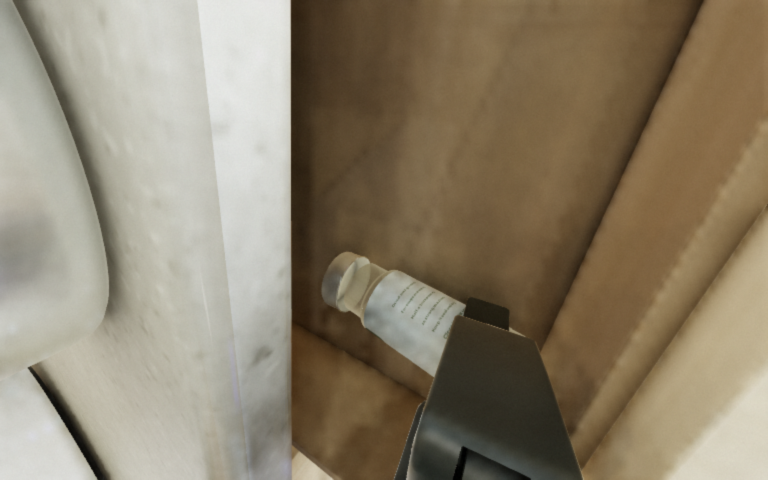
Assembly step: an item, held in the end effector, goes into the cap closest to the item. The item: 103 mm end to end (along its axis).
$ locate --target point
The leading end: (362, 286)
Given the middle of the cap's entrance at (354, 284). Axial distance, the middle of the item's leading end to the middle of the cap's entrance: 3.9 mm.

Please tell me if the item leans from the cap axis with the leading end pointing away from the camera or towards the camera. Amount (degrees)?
Away, 7°
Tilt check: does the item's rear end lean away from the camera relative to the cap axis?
No
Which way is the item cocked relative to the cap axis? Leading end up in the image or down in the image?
Up
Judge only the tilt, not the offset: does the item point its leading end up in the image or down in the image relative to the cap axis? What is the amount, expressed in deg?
Up, 7°
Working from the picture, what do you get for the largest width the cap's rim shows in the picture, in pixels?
58 px
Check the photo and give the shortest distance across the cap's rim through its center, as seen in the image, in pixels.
26 px
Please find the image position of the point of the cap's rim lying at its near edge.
(341, 278)
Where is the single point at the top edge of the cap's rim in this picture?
(366, 257)
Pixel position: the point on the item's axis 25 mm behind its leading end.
(390, 304)
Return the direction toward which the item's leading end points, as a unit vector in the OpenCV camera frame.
[-0.77, -0.35, 0.53]
